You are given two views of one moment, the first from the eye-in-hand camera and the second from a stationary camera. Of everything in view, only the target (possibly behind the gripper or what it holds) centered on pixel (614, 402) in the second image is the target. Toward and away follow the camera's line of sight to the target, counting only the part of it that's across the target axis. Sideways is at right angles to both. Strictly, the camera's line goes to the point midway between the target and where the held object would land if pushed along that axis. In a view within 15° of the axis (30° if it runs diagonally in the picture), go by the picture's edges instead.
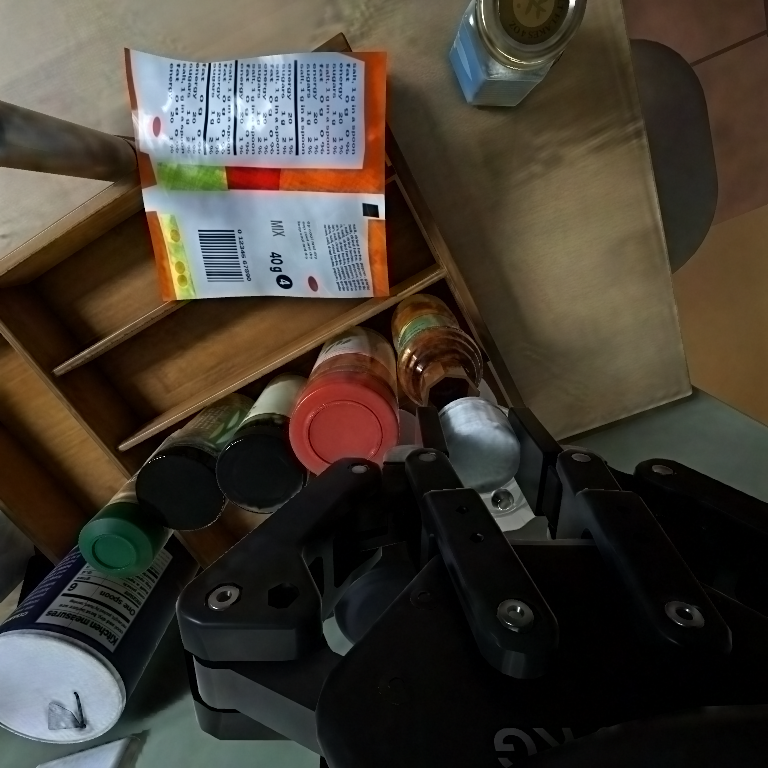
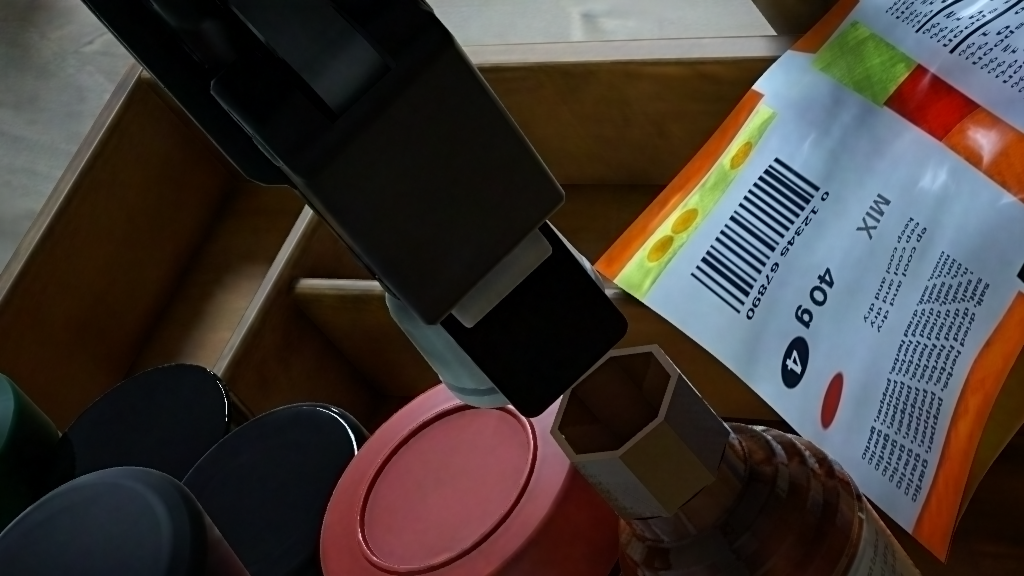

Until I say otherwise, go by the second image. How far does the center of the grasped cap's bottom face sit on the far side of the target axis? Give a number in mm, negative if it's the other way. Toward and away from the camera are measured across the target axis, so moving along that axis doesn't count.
-3.6
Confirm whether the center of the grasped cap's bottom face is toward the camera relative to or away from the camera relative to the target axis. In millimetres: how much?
toward, 3.6 mm
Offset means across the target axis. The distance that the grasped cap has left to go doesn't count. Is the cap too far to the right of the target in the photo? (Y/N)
N
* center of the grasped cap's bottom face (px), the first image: (470, 433)
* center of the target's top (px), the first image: (451, 399)
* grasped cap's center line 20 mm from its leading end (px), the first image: (480, 459)
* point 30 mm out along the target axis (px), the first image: (463, 430)
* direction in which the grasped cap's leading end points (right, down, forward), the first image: [0.00, -0.33, 0.95]
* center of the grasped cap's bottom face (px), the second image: (525, 333)
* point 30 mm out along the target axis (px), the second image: (515, 289)
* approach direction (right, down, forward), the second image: [0.53, 0.61, 0.59]
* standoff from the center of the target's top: 25.0 mm
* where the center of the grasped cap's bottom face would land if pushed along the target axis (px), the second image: (608, 426)
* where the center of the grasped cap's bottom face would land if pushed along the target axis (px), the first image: (459, 407)
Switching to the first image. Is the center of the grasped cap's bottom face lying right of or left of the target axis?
right
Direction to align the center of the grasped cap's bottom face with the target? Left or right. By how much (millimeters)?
left, 1.8 mm
